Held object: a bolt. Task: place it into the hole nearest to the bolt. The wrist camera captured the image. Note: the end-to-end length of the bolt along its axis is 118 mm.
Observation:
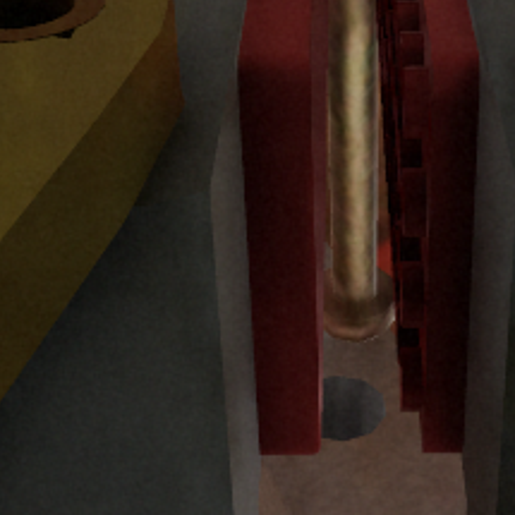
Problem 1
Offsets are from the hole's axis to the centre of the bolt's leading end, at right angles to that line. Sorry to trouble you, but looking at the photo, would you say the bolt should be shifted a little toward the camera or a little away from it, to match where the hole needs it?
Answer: toward

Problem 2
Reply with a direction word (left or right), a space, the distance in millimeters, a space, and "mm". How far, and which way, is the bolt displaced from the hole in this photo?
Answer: right 1.7 mm

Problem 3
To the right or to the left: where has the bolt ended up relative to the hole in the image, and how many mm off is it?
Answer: To the right, 1.7 mm

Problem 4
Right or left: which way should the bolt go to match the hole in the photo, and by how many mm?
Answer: Left, 1.7 mm

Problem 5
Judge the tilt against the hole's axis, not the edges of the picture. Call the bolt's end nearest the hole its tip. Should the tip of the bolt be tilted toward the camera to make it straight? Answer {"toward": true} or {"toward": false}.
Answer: {"toward": true}

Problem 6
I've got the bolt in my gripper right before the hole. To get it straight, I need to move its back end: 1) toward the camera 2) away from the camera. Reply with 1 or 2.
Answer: 2

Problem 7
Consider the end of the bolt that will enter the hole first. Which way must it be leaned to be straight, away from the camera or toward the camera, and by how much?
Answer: Toward the camera, 6.9°
